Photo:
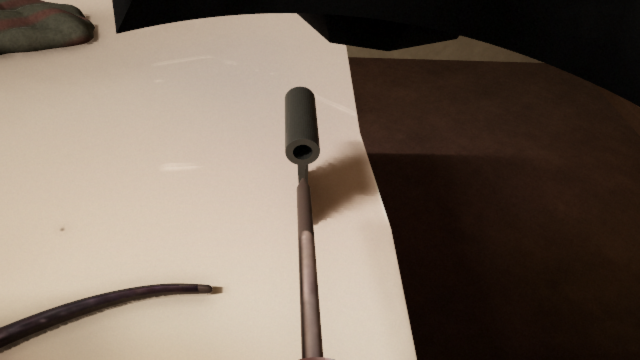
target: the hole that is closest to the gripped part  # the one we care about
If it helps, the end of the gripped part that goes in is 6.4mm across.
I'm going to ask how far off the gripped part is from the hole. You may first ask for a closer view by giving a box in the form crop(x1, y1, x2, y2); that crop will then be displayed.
crop(260, 90, 410, 240)
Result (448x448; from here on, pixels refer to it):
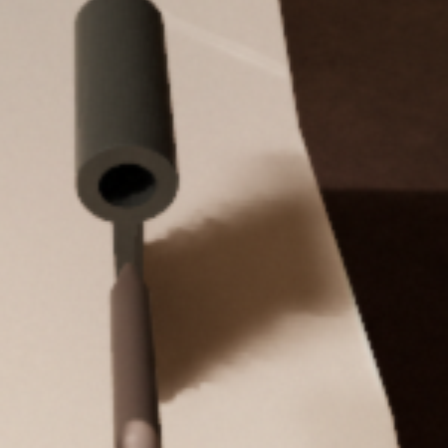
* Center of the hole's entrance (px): (127, 186)
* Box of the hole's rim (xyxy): [98, 163, 156, 207]
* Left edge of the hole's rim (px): (98, 187)
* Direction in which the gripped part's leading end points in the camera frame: [-0.06, -0.59, 0.81]
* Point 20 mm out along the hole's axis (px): (131, 265)
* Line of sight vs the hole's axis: 41°
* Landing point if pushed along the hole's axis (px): (123, 168)
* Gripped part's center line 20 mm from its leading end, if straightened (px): (133, 360)

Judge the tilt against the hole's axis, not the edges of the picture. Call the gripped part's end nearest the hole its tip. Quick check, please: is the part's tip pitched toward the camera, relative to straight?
No

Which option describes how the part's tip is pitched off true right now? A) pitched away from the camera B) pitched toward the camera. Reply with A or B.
A

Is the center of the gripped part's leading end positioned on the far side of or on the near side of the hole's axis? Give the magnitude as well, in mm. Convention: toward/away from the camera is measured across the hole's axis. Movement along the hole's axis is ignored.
4.1 mm to the near side
